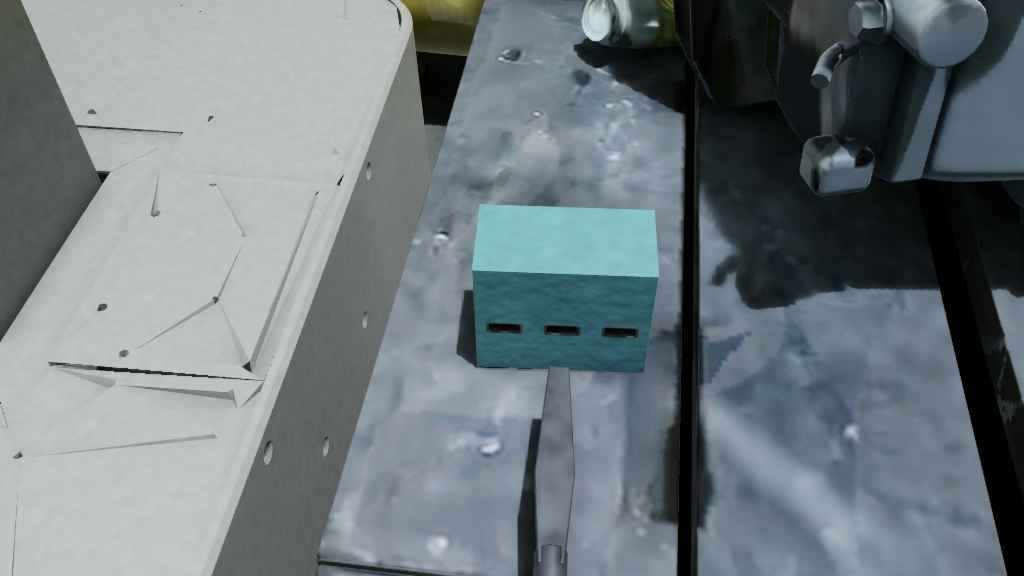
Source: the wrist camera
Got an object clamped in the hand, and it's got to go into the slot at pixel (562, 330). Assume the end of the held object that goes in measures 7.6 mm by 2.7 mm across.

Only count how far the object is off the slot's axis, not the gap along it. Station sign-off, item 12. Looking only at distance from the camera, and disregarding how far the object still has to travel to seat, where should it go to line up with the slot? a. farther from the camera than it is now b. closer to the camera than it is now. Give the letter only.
a
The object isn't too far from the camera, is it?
No, it isn't.
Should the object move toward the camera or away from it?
away
